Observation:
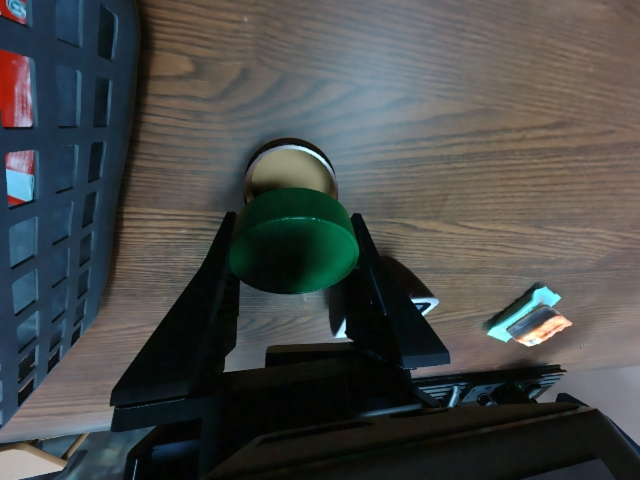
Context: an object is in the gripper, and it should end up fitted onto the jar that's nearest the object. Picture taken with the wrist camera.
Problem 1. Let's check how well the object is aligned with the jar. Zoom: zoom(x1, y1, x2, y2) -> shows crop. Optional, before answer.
zoom(190, 90, 410, 310)
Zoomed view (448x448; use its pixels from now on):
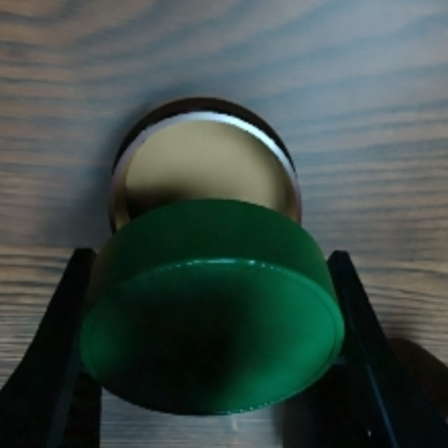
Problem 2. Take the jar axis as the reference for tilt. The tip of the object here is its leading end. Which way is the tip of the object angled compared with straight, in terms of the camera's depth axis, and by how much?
Toward the camera, 19.8°
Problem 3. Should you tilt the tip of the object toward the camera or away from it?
away
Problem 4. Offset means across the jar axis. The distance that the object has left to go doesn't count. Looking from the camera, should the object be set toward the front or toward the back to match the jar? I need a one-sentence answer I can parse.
It should be set toward the front.
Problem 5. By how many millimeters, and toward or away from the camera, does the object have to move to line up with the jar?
18.6 mm toward the camera.
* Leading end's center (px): (214, 298)
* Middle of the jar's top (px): (208, 218)
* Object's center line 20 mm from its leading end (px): (217, 355)
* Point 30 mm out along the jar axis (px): (210, 252)
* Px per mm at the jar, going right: 3.3
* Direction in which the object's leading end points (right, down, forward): [-0.12, -0.74, 0.66]
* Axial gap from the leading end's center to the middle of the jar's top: 17.9 mm
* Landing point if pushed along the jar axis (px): (213, 273)
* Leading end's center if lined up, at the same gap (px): (209, 237)
